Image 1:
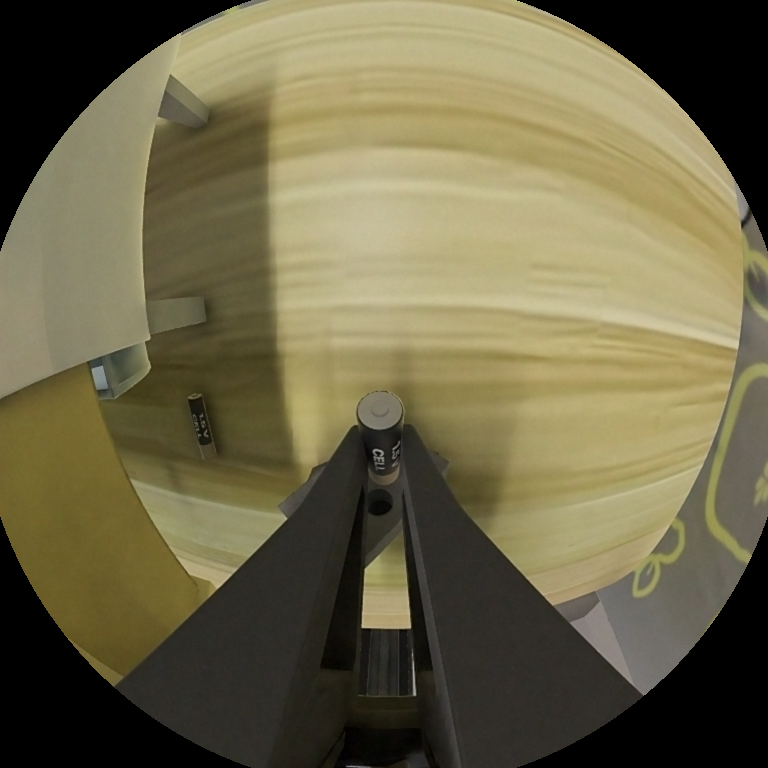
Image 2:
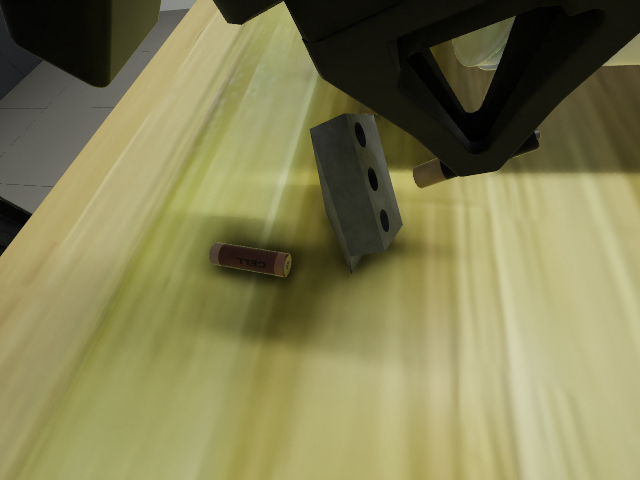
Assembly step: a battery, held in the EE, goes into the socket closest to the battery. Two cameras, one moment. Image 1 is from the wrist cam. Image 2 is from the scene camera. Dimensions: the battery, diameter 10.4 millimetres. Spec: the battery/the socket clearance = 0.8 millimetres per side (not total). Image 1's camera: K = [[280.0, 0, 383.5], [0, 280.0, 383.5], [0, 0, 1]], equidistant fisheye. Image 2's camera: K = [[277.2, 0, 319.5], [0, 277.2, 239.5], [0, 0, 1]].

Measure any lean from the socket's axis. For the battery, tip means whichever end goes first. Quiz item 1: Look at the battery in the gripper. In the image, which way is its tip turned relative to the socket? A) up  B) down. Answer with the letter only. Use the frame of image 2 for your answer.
B
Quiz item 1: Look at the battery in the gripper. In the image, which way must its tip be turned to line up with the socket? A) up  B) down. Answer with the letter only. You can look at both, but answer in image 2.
A
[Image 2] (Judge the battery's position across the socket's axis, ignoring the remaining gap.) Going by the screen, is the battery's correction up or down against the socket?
The correction is up on the screen.
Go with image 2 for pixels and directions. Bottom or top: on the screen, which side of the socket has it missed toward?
bottom
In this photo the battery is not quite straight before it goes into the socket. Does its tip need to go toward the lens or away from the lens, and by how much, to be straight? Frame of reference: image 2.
Toward the lens, 9°
